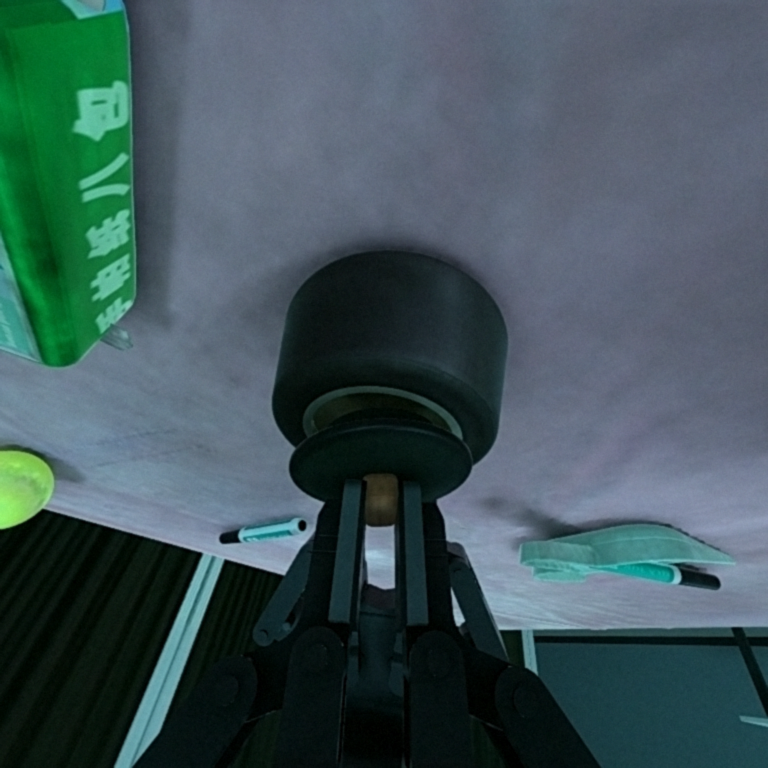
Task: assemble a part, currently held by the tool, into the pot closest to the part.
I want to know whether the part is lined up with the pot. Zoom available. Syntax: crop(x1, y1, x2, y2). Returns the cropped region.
crop(220, 230, 550, 560)
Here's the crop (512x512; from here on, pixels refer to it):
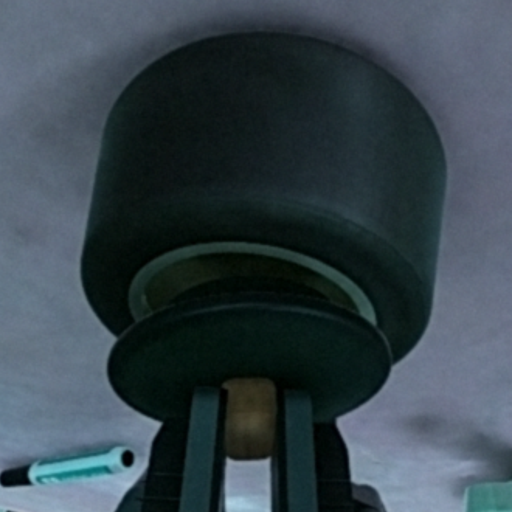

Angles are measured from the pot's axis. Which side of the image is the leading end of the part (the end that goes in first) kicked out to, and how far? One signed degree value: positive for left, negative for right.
9°

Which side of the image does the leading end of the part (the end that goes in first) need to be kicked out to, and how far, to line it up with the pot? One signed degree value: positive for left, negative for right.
-9°

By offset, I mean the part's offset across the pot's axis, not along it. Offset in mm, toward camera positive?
6.1 mm

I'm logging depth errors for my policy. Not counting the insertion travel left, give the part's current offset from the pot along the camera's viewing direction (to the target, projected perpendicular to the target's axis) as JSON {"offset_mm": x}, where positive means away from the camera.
{"offset_mm": -6.1}
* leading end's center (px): [248, 328]
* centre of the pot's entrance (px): [249, 321]
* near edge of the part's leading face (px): [256, 274]
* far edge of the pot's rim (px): [242, 371]
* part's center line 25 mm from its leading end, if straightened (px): [233, 435]
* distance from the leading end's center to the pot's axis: 6.1 mm
